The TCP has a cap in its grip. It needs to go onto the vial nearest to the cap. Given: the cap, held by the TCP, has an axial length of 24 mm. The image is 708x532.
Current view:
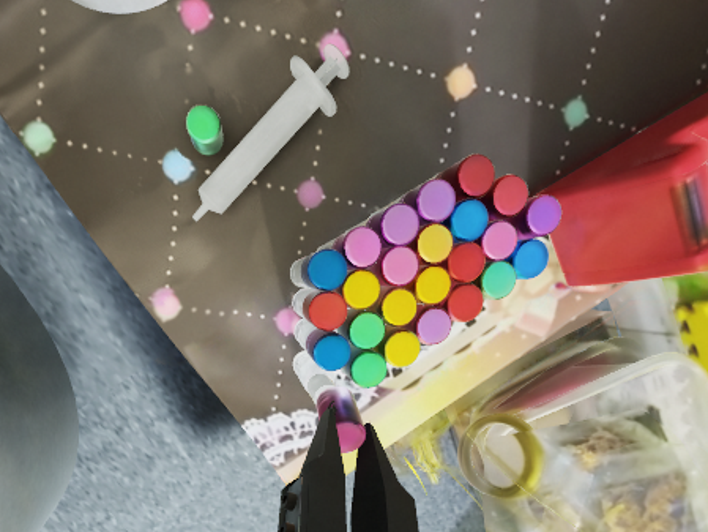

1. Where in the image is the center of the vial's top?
(328, 398)
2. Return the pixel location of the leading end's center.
(335, 402)
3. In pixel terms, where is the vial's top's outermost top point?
(328, 384)
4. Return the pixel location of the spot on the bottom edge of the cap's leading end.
(333, 417)
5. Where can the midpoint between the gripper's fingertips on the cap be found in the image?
(345, 415)
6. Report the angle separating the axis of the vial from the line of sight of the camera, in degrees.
19.6 degrees
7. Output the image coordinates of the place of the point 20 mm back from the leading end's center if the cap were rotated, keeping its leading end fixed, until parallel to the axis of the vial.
(346, 417)
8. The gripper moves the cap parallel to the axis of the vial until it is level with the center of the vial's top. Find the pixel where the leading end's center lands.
(332, 399)
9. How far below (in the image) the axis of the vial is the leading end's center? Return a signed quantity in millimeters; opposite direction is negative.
0.5
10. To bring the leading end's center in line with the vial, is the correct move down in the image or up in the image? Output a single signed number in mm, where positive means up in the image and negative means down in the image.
0.5
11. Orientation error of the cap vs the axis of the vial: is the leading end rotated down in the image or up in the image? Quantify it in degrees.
up, 19.1 degrees
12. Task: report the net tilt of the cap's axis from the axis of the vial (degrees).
19.2 degrees
